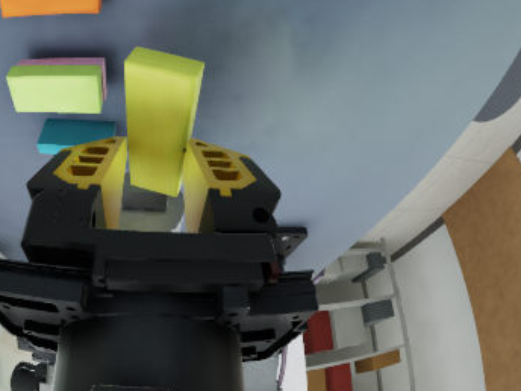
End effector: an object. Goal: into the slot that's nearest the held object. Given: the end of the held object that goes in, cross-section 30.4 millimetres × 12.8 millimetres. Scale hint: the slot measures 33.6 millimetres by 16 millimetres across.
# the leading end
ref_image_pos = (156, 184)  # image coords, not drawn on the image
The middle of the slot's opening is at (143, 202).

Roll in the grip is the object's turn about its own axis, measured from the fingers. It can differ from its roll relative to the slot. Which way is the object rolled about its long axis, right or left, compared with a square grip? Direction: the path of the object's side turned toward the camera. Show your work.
Across its leading end, its midline runs from (133, 177) to (179, 191)
Square in the fingers, that would run from (132, 182) to (180, 185)
So it's rolled about 17° left
Final answer: Left

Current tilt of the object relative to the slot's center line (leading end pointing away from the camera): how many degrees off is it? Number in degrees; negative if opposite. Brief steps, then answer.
Leading end at (156, 184)
50 mm back along its center line: (159, 131)
If it were straight, that would be at (161, 126)
The difference has a component of 5.0 px towards the camera
At about 1.4 px/mm, that's 5.0 / 1.4 = 3.6 mm
Its rear end leans asin(3.6 / 50) = 4° that way, so its leading end points away from the camera
Final answer: +4

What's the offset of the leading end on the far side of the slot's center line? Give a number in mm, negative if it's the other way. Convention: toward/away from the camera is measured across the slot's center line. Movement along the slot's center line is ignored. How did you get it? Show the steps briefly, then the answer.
Leading end at (156, 184), slot at (143, 202)
Gap along the axis ≈ 21.7 mm
Pushed straight in, it lands at (155, 202)
Its miss has a component of 0.4 px away from the camera
Scale that way ≈ 1.24 px/mm
Offset = 0.4 / 1.24 = 0.3 mm
Final answer: +0.3

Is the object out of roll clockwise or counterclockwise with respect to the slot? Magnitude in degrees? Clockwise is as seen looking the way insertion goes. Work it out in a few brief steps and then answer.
Across its leading end, its midline runs from (133, 177) to (179, 191)
Matched to the slot, that would run from (132, 182) to (180, 185)
So it's rolled about 16° clockwise
Final answer: 16 degrees clockwise

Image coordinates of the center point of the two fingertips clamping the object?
(156, 148)
